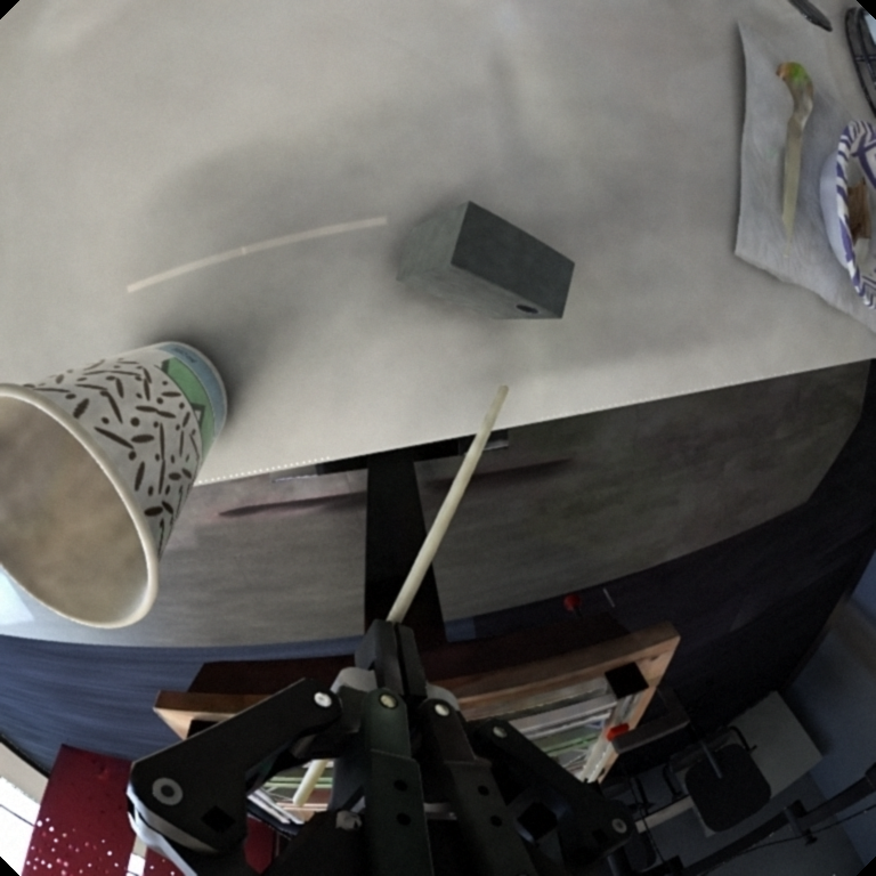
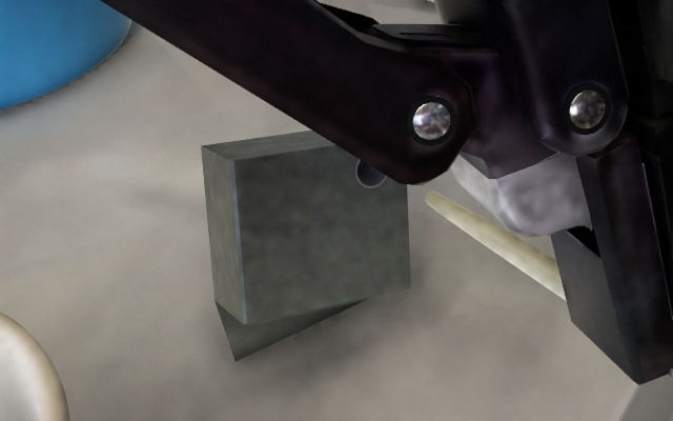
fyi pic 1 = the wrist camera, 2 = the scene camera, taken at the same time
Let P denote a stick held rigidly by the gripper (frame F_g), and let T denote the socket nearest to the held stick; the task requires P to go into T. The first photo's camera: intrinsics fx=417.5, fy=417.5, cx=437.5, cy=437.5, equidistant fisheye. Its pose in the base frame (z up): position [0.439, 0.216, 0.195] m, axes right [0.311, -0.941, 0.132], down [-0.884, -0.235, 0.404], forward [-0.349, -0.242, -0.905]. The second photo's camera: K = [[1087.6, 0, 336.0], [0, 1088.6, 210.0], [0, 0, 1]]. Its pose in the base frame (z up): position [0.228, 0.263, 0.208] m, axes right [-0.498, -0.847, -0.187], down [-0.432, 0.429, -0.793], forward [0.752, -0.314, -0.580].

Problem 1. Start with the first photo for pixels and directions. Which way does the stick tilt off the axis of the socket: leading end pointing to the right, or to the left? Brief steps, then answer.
Leading end at (505, 386)
50 mm back along its center line: (445, 513)
If it were straight, that would be at (467, 517)
The difference has a component of 20.9 px to the left
At about 2.77 px/mm, that's 20.9 / 2.77 = 7.5 mm
Its back end leans asin(7.5 / 50) = 9° that way, so its leading end points to the right
=> right
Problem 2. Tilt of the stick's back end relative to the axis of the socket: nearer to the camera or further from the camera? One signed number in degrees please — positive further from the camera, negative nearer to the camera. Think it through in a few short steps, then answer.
If it were straight, the stick would be seen about 86° from end-on
It's seen about 77° from end-on
Its back end leans 86 - 77 = 9° nearer to the camera, so its leading end points further from the camera
=> -9
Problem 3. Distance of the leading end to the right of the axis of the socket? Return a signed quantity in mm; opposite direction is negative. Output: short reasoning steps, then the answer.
Leading end at (505, 386), socket at (527, 309)
Gap along the axis ≈ 29.2 mm
Pushed straight in, it lands at (525, 309)
Its miss has a component of 1.5 px to the left
Scale that way ≈ 2.77 px/mm
Offset = 1.5 / 2.77 = 0.5 mm
=> -0.5
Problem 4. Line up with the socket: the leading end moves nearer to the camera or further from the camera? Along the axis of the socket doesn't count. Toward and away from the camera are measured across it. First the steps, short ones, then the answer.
The first photo: leading end at (505, 386), socket at (527, 309)
The second photo: leading end at (431, 197), socket at (372, 169)
Let g be the gap along the axis, d the offset away from the first photo's camera, and s the offset to the right in the first photo
s ≈ -0.6 mm
In the first photo it looks 28.6 mm out along the axis: 0.97 g + 0.25 d = 28.6
In the second photo it looks 15.4 mm out along the axis: 0.49 g + 0.79 d + 0.37 s = 15.4
Solving: g = 29.0 mm, d = 1.8 mm
=> nearer
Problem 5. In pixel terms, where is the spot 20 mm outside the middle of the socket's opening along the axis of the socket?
(513, 361)
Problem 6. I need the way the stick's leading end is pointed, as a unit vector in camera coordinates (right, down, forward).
[0.43, -0.90, 0.04]
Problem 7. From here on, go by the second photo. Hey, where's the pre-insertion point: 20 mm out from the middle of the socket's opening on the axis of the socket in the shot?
(410, 184)
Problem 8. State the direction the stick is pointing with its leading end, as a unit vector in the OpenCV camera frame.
[-0.22, -0.21, 0.95]
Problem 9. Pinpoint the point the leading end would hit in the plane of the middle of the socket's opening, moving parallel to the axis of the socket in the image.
(374, 175)
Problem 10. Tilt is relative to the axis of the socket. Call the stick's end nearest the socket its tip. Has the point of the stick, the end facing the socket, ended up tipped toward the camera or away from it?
Away from it
